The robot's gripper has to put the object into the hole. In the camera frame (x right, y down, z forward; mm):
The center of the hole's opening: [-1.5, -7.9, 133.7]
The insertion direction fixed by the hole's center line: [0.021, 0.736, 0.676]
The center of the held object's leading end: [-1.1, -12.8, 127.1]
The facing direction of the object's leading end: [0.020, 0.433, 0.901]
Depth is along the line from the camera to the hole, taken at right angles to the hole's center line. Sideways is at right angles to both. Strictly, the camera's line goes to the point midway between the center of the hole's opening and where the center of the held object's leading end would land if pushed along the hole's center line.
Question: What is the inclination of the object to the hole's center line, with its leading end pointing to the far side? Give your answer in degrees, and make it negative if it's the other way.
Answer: 22
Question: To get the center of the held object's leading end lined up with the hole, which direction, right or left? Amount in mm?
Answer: 0.5 mm left
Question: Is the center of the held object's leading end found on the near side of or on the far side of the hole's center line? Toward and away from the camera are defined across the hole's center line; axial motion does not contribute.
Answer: near side
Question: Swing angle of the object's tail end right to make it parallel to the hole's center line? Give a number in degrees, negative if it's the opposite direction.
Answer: 1
